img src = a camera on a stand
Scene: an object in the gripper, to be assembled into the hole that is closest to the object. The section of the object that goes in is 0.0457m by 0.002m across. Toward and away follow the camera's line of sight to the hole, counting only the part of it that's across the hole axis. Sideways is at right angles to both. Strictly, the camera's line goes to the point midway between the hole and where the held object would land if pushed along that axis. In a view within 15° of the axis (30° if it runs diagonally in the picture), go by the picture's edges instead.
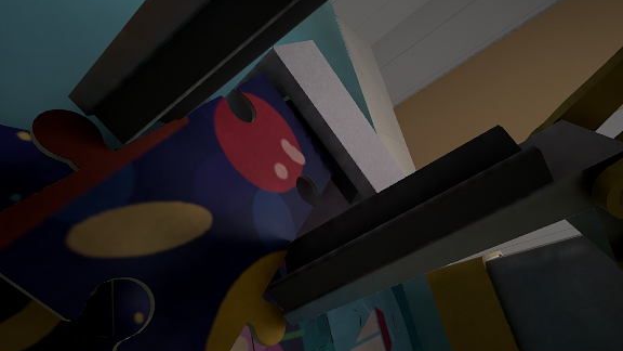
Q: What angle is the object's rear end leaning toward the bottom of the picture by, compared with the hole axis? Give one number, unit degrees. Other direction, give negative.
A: 6
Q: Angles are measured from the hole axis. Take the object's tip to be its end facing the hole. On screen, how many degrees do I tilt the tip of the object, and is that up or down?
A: 6°, down
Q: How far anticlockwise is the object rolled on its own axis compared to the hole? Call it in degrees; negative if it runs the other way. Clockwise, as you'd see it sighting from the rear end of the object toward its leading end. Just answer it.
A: -4
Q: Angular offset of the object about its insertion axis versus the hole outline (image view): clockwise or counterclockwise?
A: clockwise
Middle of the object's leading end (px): (300, 125)
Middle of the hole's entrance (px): (320, 153)
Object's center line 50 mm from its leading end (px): (226, 200)
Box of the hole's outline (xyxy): [275, 95, 363, 204]
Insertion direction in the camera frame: [0.31, -0.47, 0.82]
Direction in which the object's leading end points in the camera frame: [0.27, -0.56, 0.78]
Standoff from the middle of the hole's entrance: 2.3 mm
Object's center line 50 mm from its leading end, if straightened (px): (215, 184)
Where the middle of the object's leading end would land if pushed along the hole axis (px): (302, 124)
